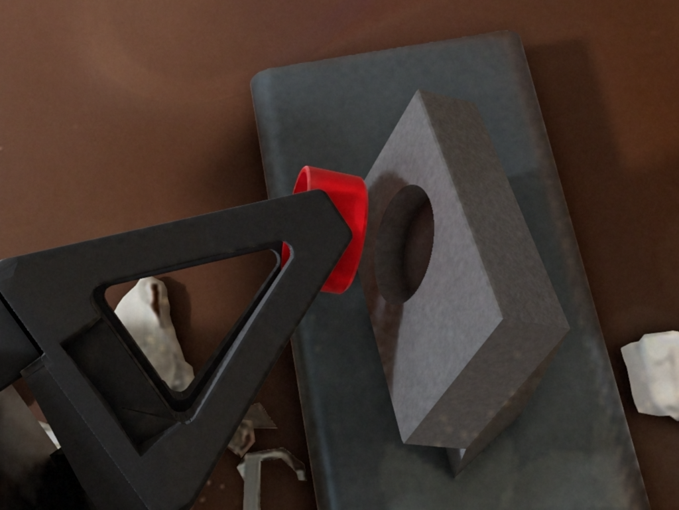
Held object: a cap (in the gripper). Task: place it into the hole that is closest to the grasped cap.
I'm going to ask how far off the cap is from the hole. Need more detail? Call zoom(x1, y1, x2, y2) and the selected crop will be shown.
zoom(260, 130, 500, 370)
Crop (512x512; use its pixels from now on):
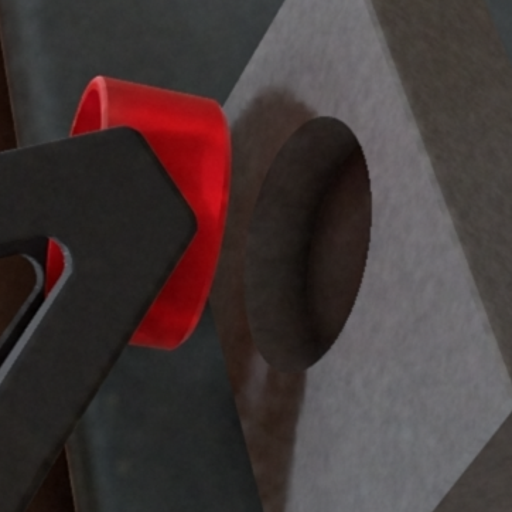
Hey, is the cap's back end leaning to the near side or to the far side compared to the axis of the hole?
far side
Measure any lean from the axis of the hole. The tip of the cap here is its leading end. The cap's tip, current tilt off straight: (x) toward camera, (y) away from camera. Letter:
x
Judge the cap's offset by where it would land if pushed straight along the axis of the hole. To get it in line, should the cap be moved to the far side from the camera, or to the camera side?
To the camera side, 4.6 mm.
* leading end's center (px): [197, 225]
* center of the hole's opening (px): [304, 244]
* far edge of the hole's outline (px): [248, 234]
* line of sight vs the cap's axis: 78 degrees
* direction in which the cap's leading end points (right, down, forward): [0.97, 0.16, 0.20]
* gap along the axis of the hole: 12.4 mm
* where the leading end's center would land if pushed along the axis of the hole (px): [287, 241]
